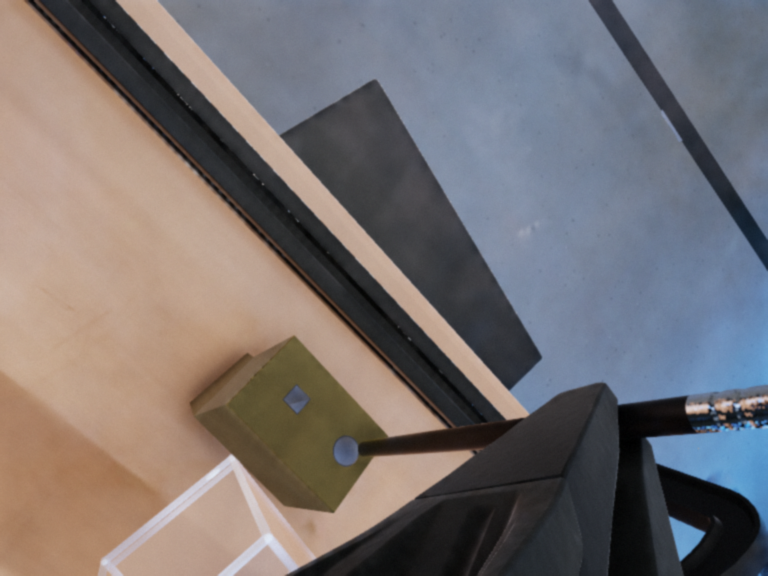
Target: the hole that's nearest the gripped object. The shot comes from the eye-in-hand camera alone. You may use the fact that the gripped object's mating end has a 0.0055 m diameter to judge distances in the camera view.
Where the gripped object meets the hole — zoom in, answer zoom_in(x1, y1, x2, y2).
zoom_in(290, 380, 410, 500)
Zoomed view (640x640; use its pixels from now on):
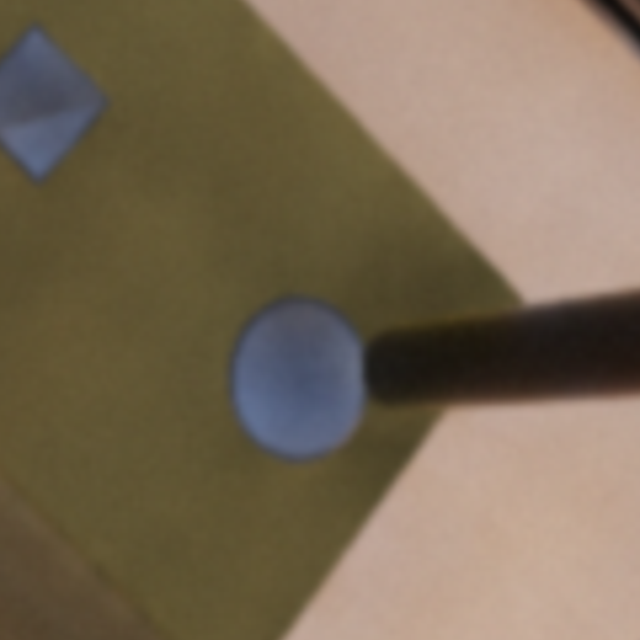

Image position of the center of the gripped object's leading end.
(387, 369)

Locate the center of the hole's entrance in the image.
(299, 378)

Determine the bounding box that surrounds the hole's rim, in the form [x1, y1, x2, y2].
[234, 303, 363, 455]

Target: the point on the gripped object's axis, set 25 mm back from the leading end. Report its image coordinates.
(629, 343)

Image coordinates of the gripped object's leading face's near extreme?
(350, 371)

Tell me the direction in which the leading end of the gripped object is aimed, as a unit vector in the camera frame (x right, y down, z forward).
[-0.53, 0.30, 0.79]

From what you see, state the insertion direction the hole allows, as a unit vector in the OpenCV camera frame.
[-0.53, 0.28, 0.80]

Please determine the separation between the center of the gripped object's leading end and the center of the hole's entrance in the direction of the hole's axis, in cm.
0.78 cm

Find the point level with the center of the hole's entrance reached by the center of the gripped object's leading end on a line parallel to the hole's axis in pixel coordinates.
(323, 373)

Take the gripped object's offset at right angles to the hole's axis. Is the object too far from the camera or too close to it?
Too far from the camera, by 1.7 mm.

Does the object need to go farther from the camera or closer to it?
Closer to the camera, by 1.7 mm.

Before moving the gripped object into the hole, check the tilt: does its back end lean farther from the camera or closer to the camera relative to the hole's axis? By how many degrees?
Farther, 1°

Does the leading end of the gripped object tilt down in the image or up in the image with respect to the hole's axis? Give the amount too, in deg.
Down, 1°

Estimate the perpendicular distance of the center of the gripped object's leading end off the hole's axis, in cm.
0.17 cm
